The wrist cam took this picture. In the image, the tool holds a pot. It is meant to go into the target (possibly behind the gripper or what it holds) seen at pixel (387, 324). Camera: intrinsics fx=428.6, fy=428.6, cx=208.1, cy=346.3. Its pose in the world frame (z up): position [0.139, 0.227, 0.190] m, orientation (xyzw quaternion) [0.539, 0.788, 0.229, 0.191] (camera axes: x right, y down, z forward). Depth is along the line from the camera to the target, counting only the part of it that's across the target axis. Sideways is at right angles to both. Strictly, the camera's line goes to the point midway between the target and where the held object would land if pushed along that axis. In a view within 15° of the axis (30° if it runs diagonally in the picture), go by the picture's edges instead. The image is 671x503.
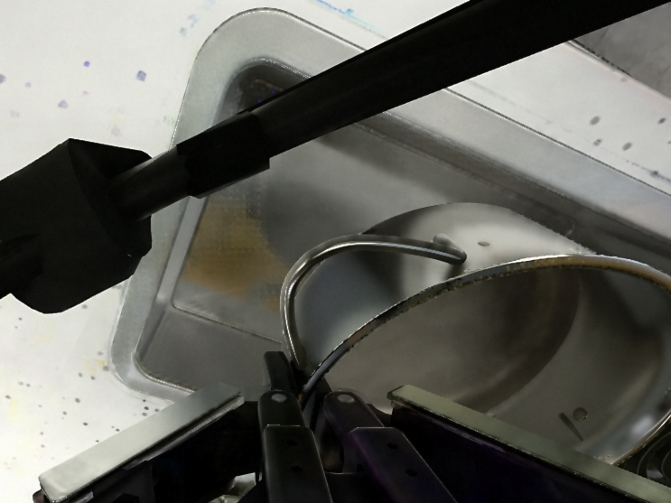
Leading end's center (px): [409, 324]
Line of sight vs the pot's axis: 43 degrees
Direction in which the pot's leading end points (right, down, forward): [-0.01, -0.62, 0.78]
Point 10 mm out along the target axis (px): [393, 335]
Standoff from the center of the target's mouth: 17 mm
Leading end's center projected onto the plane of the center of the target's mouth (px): [397, 306]
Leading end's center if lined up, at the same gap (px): [398, 343]

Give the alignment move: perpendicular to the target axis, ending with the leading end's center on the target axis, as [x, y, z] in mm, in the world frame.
[10.7, 1.5, 0.0]

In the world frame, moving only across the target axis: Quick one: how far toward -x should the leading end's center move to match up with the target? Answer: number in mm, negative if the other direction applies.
-11

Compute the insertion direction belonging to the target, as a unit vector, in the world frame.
[0.00, 0.00, -1.00]

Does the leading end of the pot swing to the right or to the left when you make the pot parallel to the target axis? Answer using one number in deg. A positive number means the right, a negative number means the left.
1

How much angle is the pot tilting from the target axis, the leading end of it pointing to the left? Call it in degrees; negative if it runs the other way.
1

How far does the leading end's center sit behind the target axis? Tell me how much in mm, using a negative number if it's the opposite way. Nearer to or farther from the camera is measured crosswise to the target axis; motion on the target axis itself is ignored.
-7

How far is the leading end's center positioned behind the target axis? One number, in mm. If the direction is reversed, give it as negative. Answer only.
-7

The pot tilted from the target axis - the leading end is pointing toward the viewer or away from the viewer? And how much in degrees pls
Toward, 5 degrees

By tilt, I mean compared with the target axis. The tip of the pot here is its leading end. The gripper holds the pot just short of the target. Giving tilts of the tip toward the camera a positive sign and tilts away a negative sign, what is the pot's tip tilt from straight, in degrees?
+5°
